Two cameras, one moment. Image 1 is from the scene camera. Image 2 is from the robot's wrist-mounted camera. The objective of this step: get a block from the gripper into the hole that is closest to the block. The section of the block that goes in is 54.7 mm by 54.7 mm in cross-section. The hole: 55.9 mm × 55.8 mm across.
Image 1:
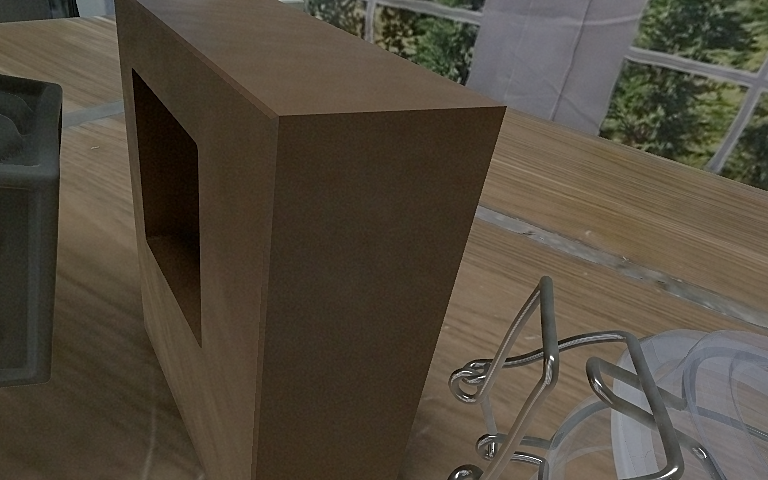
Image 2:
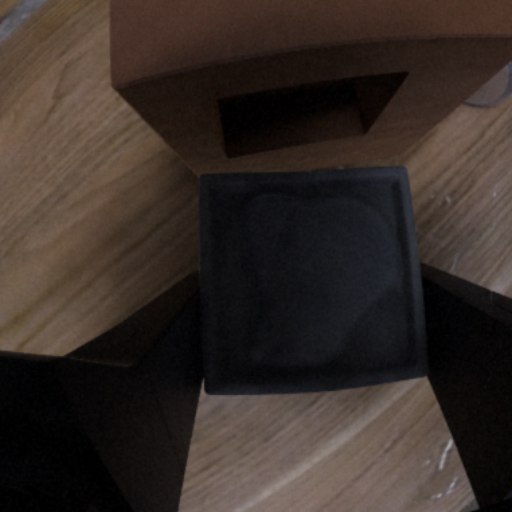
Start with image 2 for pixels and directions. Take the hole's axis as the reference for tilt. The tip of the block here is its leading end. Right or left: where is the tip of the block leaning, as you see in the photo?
right
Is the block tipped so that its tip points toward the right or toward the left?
Its tip points toward the right.
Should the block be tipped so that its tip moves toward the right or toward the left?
Its tip should move toward the left.
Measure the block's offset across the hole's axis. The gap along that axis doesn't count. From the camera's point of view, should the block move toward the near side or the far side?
Toward the near side.
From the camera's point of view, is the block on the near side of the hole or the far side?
The far side.
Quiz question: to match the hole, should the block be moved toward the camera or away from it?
Toward it
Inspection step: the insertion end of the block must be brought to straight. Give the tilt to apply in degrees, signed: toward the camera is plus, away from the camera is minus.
10°
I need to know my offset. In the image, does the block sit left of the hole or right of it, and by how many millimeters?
Left of it, 6.2 mm
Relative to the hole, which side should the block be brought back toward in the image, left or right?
Right
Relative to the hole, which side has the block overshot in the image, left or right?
Left
